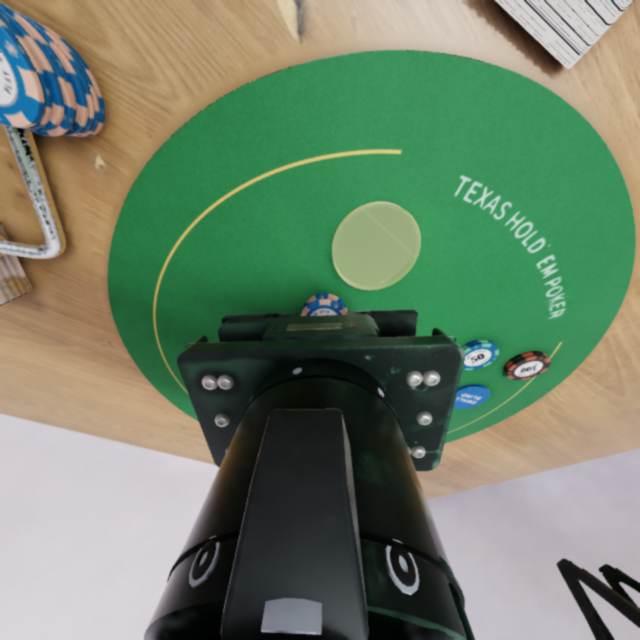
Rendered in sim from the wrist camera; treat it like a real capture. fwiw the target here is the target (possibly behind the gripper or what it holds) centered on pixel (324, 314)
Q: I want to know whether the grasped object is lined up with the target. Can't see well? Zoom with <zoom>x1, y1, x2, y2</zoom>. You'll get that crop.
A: <zoom>280, 270, 380, 370</zoom>
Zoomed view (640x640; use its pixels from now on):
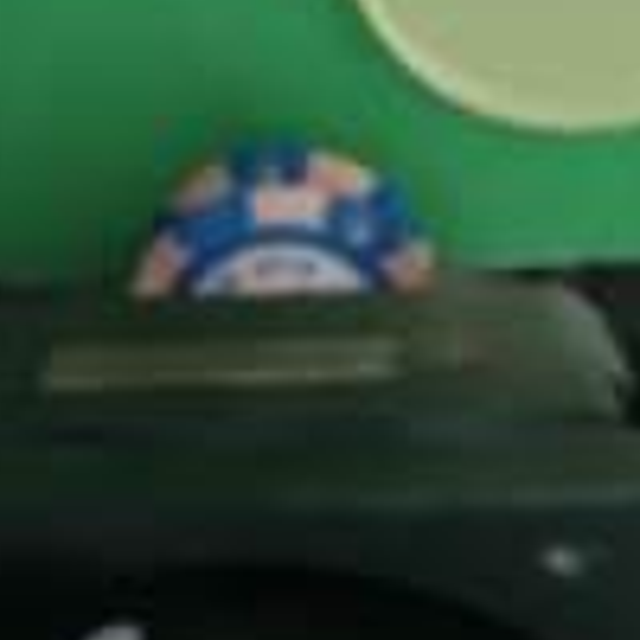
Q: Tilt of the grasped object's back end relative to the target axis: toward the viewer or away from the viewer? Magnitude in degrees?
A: 7 deg toward
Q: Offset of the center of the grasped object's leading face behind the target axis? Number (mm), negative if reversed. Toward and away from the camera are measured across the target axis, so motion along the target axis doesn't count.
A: -3
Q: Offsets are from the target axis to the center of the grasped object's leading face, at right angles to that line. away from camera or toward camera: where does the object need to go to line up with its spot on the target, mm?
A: away from camera, 3 mm
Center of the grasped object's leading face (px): (283, 323)
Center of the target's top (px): (285, 283)
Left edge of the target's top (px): (141, 284)
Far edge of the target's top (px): (286, 392)
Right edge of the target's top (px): (430, 282)
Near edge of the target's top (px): (284, 158)
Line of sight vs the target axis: 36 deg
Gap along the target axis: 13 mm
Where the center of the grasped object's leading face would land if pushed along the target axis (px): (283, 264)
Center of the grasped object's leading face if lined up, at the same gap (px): (285, 343)
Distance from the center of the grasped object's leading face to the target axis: 3 mm
